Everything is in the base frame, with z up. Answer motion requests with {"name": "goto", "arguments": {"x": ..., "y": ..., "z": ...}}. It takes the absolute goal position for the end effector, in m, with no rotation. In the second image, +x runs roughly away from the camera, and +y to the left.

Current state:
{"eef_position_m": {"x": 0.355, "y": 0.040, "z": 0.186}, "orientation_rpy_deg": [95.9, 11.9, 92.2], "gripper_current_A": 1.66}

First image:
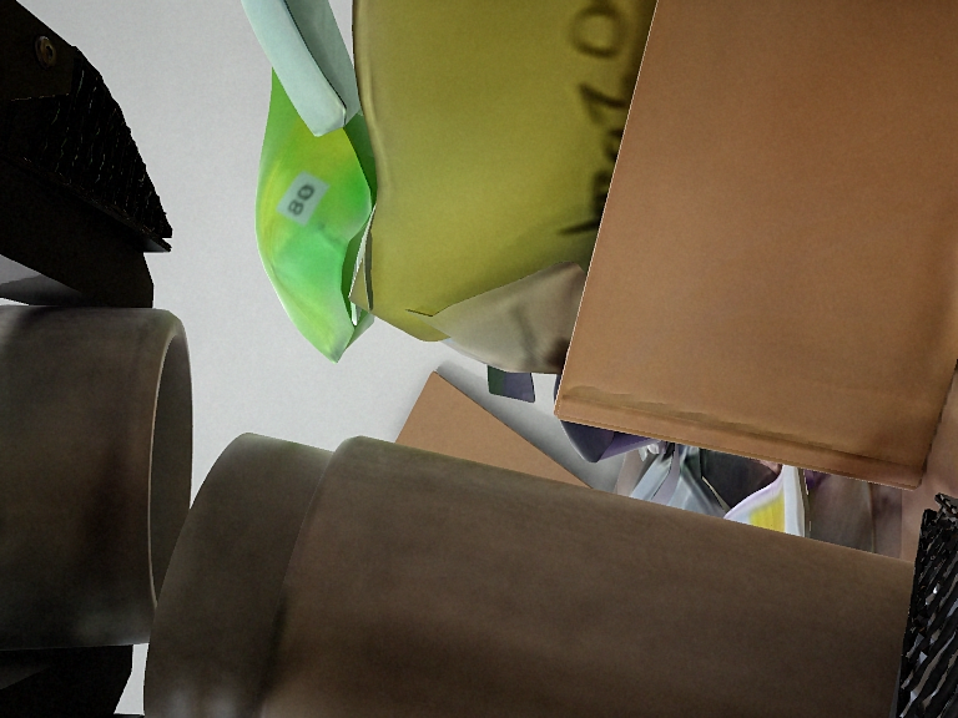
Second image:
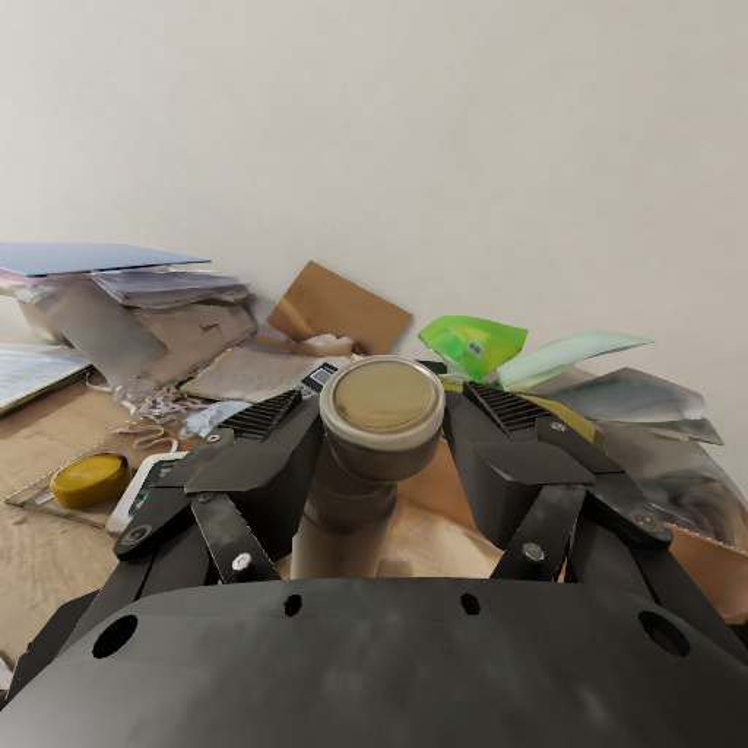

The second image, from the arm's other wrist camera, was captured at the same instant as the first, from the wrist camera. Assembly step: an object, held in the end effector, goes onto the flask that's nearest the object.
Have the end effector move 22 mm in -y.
{"name": "goto", "arguments": {"x": 0.355, "y": 0.018, "z": 0.186}}
